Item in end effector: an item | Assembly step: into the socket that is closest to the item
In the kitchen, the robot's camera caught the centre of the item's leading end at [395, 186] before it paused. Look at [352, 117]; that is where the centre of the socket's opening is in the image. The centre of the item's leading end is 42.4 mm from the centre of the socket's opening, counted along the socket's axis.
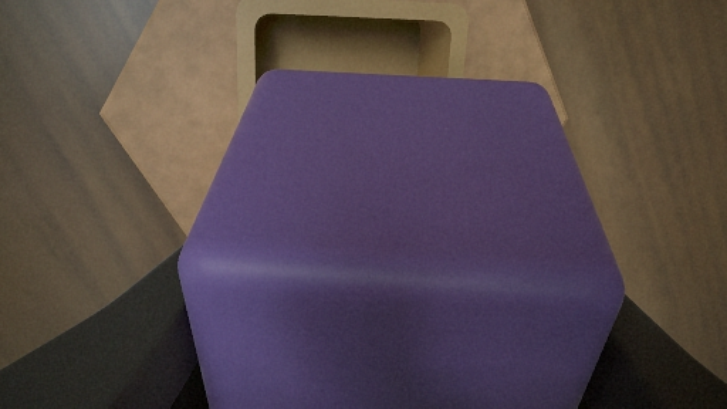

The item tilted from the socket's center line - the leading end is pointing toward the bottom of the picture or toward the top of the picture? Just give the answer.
up
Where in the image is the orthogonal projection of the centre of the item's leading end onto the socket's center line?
[397, 168]
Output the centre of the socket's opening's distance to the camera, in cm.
13.7 cm
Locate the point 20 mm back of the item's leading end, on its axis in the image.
[392, 272]
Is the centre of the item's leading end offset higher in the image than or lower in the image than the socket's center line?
lower
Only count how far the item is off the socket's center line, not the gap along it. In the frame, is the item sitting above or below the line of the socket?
Below
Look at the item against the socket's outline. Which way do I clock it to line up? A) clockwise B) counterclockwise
A
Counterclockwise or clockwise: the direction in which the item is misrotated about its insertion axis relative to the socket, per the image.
counterclockwise
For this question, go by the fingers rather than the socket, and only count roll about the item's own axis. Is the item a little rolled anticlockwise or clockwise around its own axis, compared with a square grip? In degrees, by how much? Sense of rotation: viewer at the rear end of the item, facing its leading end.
2 degrees anticlockwise
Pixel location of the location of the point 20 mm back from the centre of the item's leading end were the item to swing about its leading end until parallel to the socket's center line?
[431, 232]
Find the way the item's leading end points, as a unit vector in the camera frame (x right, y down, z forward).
[0.06, -0.61, 0.79]
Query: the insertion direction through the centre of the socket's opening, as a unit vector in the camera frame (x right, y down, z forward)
[-0.19, -0.33, 0.92]
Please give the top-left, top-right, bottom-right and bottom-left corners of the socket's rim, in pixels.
[254, 12], [452, 21], [435, 205], [256, 208]
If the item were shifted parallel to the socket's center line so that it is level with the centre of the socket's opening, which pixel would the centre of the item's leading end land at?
[351, 129]
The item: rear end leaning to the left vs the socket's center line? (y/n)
yes
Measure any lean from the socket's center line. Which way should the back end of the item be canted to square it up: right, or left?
It should be canted right.
